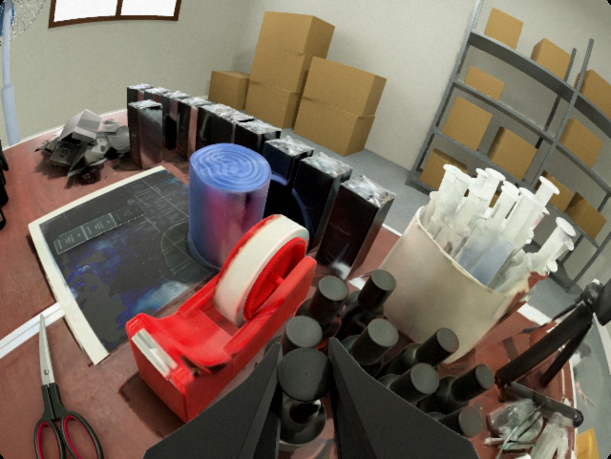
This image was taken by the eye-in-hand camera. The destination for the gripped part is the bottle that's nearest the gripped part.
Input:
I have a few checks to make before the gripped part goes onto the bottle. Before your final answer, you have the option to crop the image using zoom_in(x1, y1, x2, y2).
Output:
zoom_in(250, 320, 370, 440)
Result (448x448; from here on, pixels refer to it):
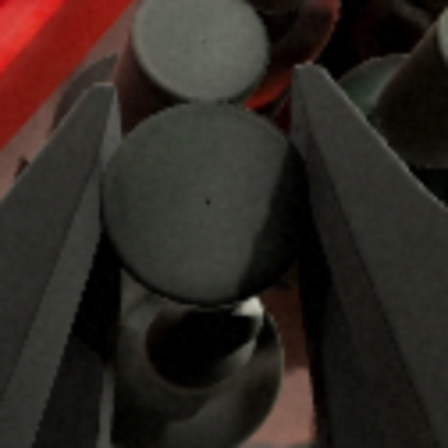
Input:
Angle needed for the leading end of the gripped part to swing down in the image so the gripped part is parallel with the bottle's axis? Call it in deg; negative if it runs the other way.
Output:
13
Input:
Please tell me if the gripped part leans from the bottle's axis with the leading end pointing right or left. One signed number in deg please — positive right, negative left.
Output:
14
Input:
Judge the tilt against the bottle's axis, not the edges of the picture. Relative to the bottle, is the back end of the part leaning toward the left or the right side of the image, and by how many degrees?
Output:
Toward the left side, 14 degrees
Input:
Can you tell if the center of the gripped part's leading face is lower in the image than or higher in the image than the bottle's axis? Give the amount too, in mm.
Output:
8.7 mm higher
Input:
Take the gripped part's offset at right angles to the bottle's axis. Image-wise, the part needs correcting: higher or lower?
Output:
Lower
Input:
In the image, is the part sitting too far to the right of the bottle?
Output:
No
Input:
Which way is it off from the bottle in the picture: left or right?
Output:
Left
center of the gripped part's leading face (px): (207, 229)
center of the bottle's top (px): (228, 315)
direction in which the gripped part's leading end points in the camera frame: [0.00, 0.63, 0.78]
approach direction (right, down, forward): [-0.24, 0.77, 0.60]
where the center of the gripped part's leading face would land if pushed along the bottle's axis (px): (189, 251)
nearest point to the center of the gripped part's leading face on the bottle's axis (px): (249, 297)
